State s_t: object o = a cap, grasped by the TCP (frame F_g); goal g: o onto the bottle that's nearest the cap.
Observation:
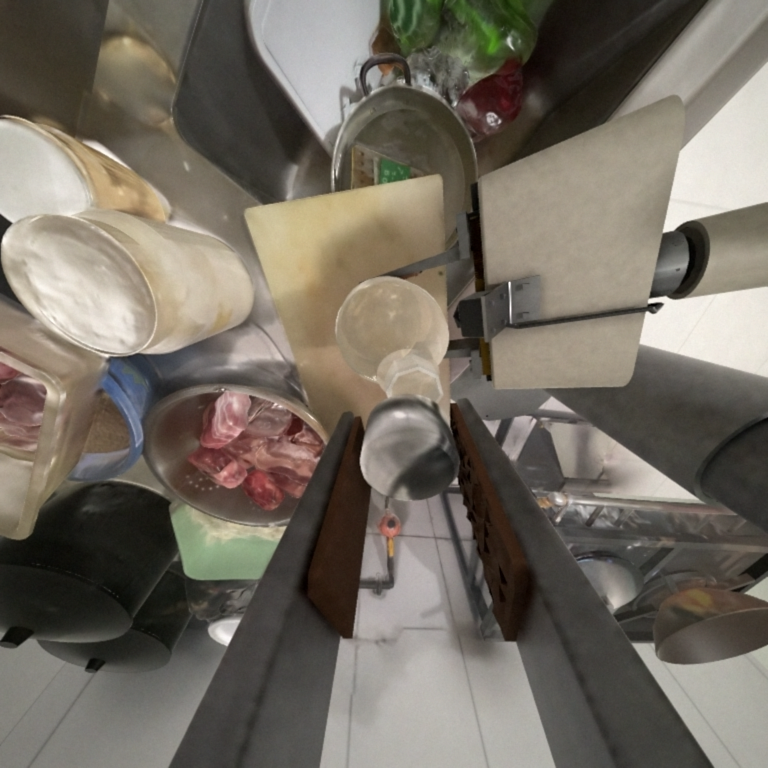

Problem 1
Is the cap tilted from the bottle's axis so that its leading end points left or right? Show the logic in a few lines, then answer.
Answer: Leading end at (407, 428)
20 mm back along its center line: (409, 473)
If it were straight, that would be at (415, 469)
The difference has a component of 6.8 px left
At about 3.43 px/mm, that's 6.8 / 3.43 = 2.0 mm
Its rear end leans asin(2.0 / 20) = 6° that way, so its leading end points right
Answer: right
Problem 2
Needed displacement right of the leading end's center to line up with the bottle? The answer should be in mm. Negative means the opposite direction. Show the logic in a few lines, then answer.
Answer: Leading end at (407, 428), bottle at (415, 393)
Gap along the axis ≈ 17.7 mm
Pushed straight on, it lands at (402, 404)
Its miss has a component of 14.9 px left
Scale that way ≈ 2.33 px/mm
Offset = 14.9 / 2.33 = 6.4 mm
Answer: +6.4
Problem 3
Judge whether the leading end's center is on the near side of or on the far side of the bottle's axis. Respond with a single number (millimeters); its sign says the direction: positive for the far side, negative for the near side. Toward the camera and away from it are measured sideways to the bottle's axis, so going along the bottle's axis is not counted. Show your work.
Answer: Leading end at (407, 428), bottle at (415, 393)
Gap along the axis ≈ 17.7 mm
Pushed straight on, it lands at (402, 404)
Its miss has a component of 7.0 px to the far side
Scale that way ≈ 2.03 px/mm
Offset = 7.0 / 2.03 = 3.4 mm
Answer: +3.4
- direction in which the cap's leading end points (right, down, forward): [0.05, -0.49, 0.87]
